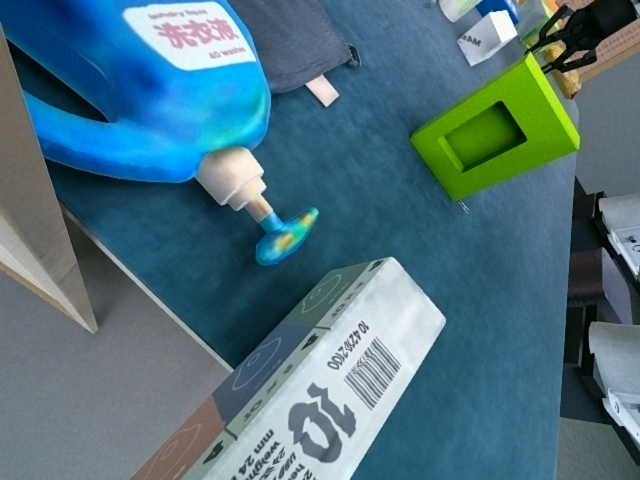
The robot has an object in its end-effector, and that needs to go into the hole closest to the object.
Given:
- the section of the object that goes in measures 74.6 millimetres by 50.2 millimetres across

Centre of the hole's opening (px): (479, 140)
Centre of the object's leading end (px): (382, 291)
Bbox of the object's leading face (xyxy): [332, 253, 448, 320]
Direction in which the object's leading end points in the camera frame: [0.64, -0.61, 0.46]
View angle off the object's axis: 62°
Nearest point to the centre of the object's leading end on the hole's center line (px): (391, 297)
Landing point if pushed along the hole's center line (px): (473, 137)

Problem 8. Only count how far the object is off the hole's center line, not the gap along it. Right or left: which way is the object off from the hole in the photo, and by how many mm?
Left, 7.0 mm

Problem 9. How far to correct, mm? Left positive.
-7.0 mm

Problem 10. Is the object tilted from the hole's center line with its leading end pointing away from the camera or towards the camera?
Towards

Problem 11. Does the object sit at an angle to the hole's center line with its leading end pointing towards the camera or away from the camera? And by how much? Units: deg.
Towards, 7°

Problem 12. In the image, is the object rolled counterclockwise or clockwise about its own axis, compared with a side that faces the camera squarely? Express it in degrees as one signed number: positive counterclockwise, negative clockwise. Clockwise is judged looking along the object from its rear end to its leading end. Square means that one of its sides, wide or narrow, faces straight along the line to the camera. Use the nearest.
-26

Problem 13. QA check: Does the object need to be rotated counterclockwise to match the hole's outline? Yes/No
No
